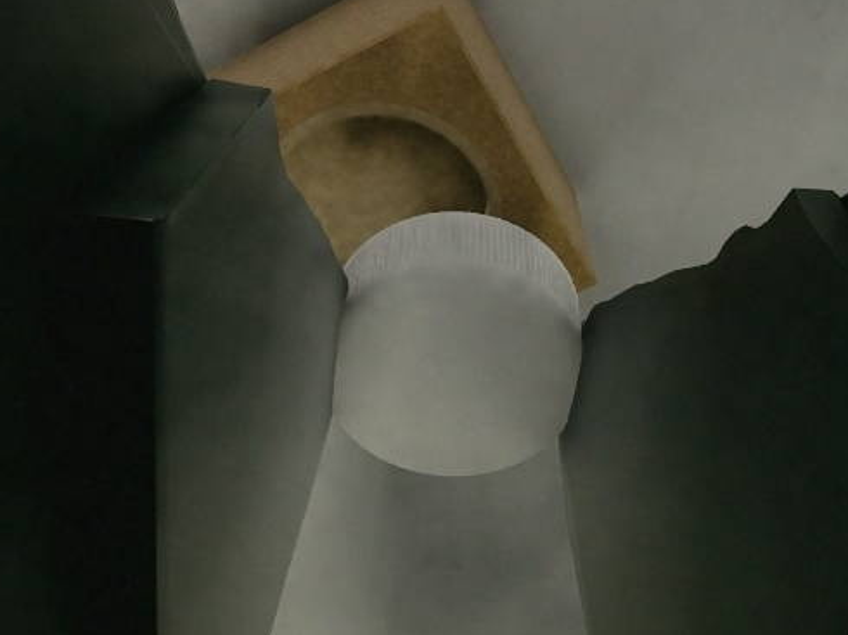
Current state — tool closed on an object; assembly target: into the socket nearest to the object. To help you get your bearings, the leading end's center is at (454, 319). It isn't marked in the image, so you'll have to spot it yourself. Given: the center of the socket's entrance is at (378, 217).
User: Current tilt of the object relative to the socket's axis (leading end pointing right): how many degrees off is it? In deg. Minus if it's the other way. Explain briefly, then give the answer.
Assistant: Leading end at (454, 319)
10 mm back along its center line: (453, 374)
If it were straight, that would be at (455, 375)
The difference has a component of 1.8 px left
At about 9.56 px/mm, that's 1.8 / 9.56 = 0.2 mm
Its rear end leans asin(0.2 / 10) = 1° that way, so its leading end points right
Answer: +1
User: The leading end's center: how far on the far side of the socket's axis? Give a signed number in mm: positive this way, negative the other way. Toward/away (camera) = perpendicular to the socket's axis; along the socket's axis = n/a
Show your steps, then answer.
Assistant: Leading end at (454, 319), socket at (378, 217)
Gap along the axis ≈ 20.1 mm
Pushed straight in, it lands at (454, 230)
Its miss has a component of 8.5 px away from the camera
Scale that way ≈ 6.61 px/mm
Offset = 8.5 / 6.61 = 1.3 mm
Answer: +1.3
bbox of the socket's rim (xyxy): [267, 114, 489, 308]
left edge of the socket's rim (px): (266, 210)
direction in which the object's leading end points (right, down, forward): [0.00, -0.50, 0.87]
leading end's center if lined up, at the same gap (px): (367, 305)
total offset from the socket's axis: 10.1 mm
